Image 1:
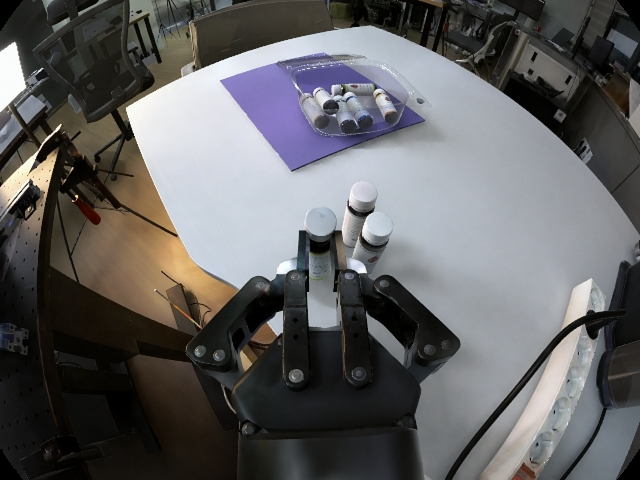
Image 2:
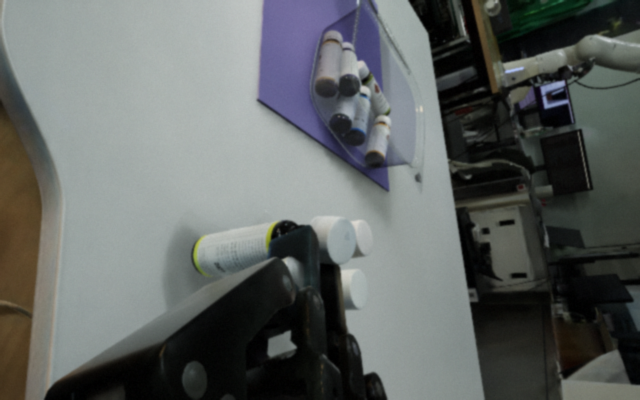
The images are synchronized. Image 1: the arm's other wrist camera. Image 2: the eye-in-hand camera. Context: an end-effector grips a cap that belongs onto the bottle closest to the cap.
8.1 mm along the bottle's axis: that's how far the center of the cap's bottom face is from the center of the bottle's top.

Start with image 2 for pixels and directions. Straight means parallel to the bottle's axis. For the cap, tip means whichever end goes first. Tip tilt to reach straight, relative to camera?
9.5° toward the camera.
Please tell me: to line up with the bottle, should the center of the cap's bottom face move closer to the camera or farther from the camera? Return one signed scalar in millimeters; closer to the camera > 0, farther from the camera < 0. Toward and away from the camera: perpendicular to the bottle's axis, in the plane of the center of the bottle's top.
0.4
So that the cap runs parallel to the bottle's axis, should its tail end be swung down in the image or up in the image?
Up
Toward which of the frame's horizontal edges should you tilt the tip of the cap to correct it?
Toward the bottom edge
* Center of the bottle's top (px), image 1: (319, 233)
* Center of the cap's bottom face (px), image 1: (319, 227)
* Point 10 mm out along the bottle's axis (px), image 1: (319, 226)
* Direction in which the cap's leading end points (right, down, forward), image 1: [-0.04, 0.25, 0.97]
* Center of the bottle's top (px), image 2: (304, 241)
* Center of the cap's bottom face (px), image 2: (319, 239)
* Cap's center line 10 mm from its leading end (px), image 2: (336, 240)
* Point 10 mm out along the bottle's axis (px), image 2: (322, 238)
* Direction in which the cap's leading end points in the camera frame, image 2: [-0.75, 0.01, 0.67]
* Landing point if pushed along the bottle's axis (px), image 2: (305, 241)
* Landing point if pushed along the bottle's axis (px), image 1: (319, 232)
